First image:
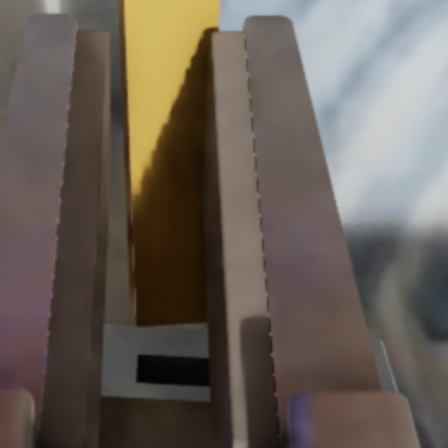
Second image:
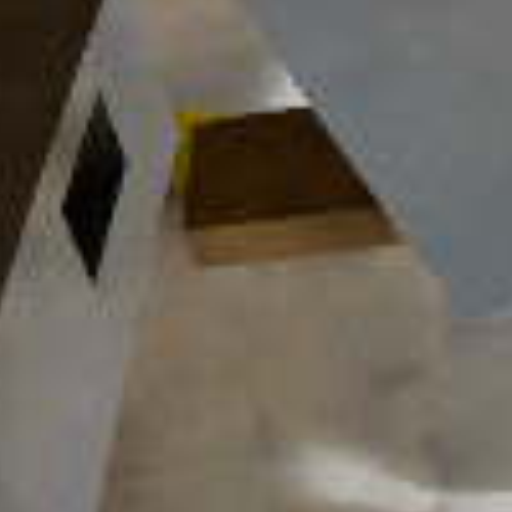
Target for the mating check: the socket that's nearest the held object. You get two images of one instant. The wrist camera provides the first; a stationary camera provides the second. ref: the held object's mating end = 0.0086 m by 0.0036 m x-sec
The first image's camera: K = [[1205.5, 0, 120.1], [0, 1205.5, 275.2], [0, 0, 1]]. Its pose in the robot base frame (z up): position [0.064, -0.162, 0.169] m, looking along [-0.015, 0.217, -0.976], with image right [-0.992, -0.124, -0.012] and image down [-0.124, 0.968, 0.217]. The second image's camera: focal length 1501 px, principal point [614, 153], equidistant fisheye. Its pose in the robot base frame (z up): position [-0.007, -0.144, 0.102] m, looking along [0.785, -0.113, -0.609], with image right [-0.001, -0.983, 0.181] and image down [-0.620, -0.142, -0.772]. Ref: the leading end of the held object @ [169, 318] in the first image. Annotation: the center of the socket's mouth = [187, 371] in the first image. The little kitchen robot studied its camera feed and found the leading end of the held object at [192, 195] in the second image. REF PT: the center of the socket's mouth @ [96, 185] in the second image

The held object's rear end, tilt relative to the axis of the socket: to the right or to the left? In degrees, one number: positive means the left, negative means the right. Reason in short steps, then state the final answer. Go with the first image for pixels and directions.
Leading end at [169, 318]
30 mm back along its center line: [169, 39]
If it were straight, that would be at [190, 43]
The difference has a component of 21.3 px to the left
At about 10.62 px/mm, that's 21.3 / 10.62 = 2.0 mm
Its rear end leans asin(2.0 / 30) = 4° that way, so its leading end points to the right
Final answer: 4
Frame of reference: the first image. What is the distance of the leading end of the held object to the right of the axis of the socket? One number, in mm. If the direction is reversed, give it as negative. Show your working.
Leading end at [169, 318], socket at [187, 371]
Gap along the axis ≈ 4.4 mm
Pushed straight in, it lands at [167, 353]
Its miss has a component of 21.4 px to the left
Scale that way ≈ 9.42 px/mm
Offset = 21.4 / 9.42 = 2.3 mm
Final answer: -2.3
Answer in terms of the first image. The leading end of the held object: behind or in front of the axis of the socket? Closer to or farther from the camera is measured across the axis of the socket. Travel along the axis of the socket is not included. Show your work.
The first image: leading end at [169, 318], socket at [187, 371]
The second image: leading end at [192, 195], socket at [96, 185]
Let g be the gap along the axis, d the offset away from the first image's camera, and s the offset to the right in the first image
s ≈ -2.3 mm
In the first image it looks 5.4 mm out along the axis: 0.84 g + 0.54 d + 0.01 s = 5.4
In the second image it looks 1.3 mm across the axis (down is positive): 0.82 d + 0.57 s = 1.3
Solving: g = 4.4 mm, d = 3.2 mm
Final answer: behind
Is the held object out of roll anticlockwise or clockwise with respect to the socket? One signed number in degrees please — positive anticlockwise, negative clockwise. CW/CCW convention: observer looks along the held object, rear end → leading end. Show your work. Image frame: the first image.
Across its leading end, its midline runs from [133, 321] to [206, 314]
Matched to the socket, that would run from [132, 318] to [207, 318]
So it's rolled about 12° anticlockwise
Final answer: 12
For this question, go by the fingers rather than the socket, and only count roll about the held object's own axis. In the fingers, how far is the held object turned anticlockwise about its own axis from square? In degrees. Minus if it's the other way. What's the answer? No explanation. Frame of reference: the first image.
11
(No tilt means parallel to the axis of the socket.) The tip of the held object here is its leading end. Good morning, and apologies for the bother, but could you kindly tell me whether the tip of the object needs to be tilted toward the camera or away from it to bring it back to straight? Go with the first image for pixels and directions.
Away
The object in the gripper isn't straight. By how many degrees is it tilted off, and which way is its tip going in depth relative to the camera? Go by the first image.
2°, tip toward the camera
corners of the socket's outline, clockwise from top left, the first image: [137, 354], [236, 359], [238, 388], [136, 382]
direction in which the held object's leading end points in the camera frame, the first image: [0.02, 0.89, 0.45]
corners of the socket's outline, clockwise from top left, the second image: [99, 88], [127, 163], [93, 288], [60, 210]
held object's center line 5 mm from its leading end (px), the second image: [277, 184]
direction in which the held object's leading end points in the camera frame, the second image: [-0.99, 0.14, -0.07]
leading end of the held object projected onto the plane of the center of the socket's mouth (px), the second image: [119, 204]
